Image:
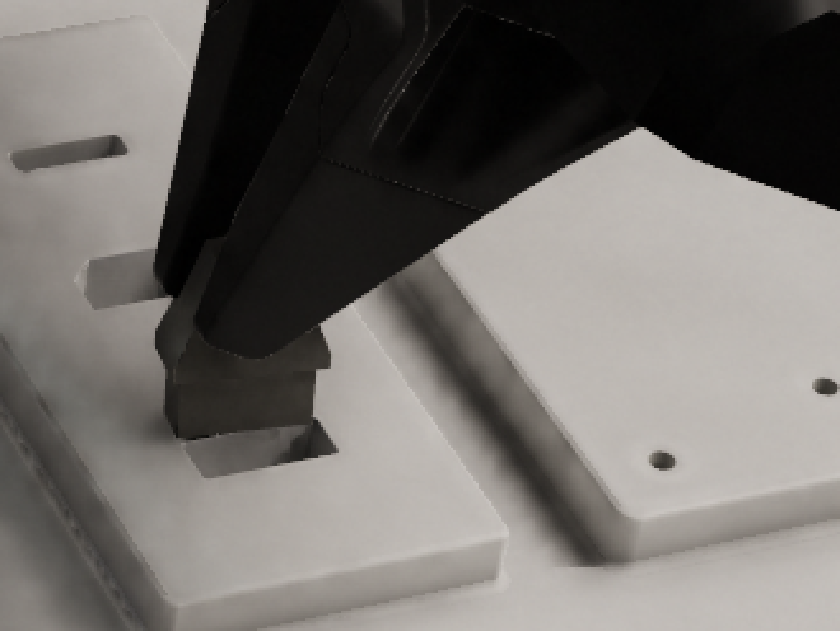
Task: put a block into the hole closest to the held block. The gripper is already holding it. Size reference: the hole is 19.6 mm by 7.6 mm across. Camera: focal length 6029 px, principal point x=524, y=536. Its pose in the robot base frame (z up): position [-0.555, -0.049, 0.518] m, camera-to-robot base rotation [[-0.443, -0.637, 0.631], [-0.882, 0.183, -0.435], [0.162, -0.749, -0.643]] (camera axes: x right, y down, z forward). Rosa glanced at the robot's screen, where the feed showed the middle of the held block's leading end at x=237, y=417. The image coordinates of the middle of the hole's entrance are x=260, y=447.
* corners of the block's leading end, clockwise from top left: x=163, y=410, x=298, y=396, x=312, y=424, x=176, y=438
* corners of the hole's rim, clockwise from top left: x=180, y=442, x=315, y=416, x=339, y=452, x=204, y=479
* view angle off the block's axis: 56°
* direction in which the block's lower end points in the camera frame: [-0.09, 0.82, 0.57]
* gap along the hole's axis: 1.1 mm
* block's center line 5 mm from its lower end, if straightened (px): x=243, y=388
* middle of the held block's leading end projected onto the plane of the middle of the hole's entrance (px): x=236, y=423
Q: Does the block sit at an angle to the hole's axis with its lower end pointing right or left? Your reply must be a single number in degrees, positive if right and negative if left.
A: 5
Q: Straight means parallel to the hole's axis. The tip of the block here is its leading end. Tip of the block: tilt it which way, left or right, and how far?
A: 5° to the left
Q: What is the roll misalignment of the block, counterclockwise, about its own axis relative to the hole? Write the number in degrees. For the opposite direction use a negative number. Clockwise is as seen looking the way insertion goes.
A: -10
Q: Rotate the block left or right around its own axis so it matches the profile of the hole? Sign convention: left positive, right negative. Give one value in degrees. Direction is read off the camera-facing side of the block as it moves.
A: -10
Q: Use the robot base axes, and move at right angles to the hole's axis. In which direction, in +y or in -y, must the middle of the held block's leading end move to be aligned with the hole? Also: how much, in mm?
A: -y, 1.0 mm
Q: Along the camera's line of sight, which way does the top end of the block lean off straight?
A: Away from the camera
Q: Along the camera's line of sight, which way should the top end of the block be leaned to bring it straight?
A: Toward the camera
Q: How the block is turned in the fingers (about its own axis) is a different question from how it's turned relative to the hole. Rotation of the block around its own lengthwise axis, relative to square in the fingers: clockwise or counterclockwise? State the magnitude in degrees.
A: clockwise, 9°
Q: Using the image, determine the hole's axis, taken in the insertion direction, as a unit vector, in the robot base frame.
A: [0.00, 0.00, -1.00]
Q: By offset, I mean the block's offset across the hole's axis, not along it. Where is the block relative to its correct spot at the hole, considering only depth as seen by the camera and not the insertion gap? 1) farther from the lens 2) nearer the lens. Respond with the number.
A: 1
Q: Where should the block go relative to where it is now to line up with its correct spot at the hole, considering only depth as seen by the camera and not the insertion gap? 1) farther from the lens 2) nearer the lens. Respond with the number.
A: 2
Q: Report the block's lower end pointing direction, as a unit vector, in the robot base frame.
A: [-0.12, -0.02, -0.99]
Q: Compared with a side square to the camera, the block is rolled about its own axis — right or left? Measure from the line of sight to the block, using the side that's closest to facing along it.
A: right
